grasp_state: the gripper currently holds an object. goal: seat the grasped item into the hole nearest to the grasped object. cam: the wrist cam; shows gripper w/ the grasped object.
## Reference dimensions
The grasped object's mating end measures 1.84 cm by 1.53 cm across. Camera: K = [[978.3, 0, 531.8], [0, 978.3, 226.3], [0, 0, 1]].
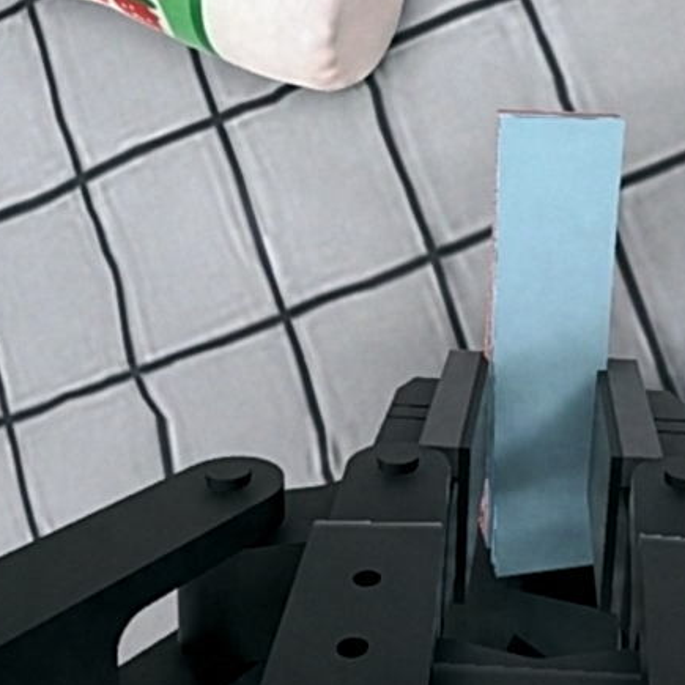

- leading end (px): [535, 537]
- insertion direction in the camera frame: [-0.07, 0.97, 0.22]
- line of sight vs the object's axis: 48 degrees
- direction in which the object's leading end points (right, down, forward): [-0.05, 0.91, 0.41]
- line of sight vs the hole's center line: 58 degrees
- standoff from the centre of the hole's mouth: 4 mm
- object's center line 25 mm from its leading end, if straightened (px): [545, 400]
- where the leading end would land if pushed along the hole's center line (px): [533, 557]
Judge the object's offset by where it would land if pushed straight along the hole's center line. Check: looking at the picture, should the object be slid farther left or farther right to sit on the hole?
Farther right
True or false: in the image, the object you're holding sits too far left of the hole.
True
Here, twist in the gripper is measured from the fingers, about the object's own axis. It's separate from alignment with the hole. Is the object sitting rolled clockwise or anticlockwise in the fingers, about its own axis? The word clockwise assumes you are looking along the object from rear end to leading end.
anticlockwise
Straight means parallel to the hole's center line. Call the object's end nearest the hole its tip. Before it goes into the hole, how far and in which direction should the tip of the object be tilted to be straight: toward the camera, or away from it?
12° toward the camera
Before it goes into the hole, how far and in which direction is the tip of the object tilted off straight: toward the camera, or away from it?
12° away from the camera
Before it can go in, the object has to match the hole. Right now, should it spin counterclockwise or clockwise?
clockwise
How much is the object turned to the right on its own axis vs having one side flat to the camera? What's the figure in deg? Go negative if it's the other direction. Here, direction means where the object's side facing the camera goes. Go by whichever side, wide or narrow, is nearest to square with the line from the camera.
+16
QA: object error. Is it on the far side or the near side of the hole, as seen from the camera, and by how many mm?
Far side, 4 mm
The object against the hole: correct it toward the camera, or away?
toward the camera
